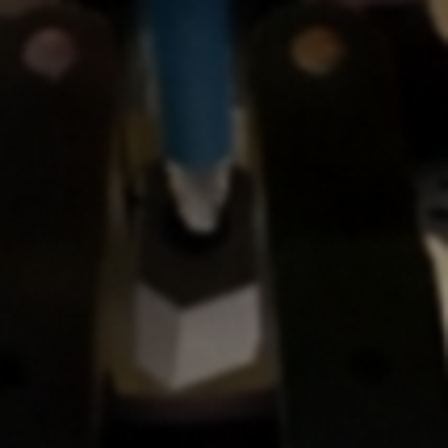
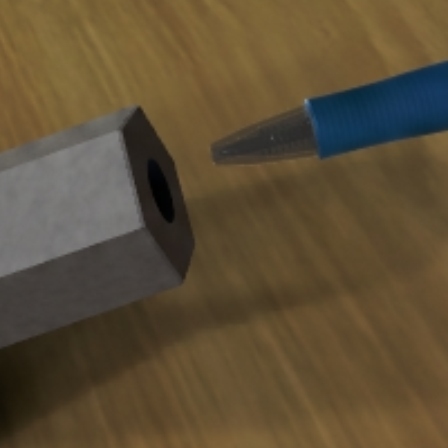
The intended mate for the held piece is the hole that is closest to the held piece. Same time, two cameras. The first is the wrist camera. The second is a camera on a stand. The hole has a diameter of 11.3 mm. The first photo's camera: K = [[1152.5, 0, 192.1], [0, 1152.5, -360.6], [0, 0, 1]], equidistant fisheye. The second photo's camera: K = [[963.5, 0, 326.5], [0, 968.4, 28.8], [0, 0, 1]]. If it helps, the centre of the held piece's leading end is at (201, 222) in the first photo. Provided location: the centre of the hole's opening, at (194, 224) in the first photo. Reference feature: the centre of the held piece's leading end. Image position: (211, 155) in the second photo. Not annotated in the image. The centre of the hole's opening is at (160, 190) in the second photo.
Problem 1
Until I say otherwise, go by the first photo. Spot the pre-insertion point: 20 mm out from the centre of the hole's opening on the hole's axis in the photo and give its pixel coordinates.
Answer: (201, 166)
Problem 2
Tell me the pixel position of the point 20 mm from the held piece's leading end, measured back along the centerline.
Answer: (198, 131)
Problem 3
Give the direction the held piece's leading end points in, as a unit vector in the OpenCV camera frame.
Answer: [0.03, 0.94, 0.35]
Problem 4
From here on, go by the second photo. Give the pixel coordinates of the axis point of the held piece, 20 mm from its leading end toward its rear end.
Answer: (329, 126)
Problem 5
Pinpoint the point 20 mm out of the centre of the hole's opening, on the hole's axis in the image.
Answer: (273, 150)
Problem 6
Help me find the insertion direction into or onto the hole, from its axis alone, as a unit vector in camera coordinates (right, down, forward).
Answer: [-0.94, 0.34, 0.05]
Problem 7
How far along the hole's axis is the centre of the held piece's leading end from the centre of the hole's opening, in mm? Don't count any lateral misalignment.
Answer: 10.8 mm
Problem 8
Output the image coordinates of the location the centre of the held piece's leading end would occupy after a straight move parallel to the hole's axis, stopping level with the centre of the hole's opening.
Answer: (149, 177)
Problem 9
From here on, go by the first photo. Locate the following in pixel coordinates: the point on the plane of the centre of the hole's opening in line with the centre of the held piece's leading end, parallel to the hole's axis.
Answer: (197, 251)
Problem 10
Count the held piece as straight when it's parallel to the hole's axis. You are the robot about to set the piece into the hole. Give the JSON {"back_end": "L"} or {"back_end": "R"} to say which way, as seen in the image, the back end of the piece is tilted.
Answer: {"back_end": "L"}
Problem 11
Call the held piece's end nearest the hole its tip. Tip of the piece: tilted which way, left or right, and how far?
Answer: 6° to the right
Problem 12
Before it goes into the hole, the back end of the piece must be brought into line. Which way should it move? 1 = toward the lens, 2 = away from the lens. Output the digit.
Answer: 1
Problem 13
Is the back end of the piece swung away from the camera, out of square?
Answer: Yes
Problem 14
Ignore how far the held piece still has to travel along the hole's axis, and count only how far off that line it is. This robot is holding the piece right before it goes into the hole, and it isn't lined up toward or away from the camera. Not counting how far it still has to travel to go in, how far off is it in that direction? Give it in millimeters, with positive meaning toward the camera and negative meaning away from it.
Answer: +4.9 mm
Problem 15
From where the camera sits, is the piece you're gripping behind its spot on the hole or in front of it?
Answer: In front
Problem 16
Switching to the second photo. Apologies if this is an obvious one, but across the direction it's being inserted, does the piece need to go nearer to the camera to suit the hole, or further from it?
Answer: further
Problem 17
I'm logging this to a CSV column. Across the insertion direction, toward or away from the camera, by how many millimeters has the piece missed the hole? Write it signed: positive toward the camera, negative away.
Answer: 4.2
